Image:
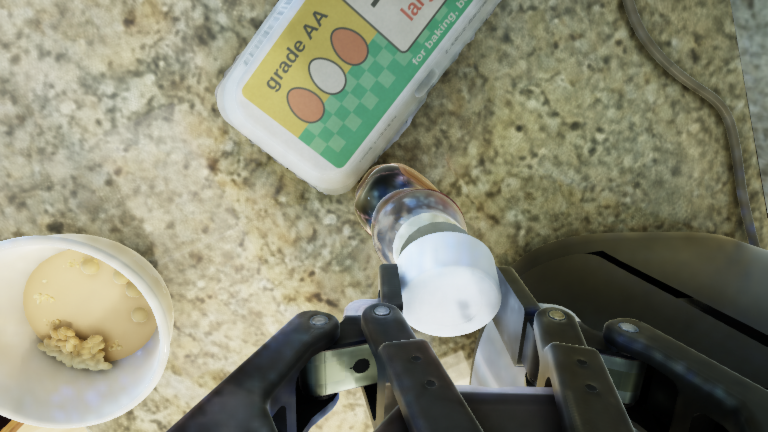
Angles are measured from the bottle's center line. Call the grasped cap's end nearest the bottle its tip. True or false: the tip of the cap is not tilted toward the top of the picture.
False
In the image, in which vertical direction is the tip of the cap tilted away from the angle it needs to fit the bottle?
Up
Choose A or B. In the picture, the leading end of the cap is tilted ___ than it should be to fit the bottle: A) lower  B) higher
B
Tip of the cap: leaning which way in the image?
Right
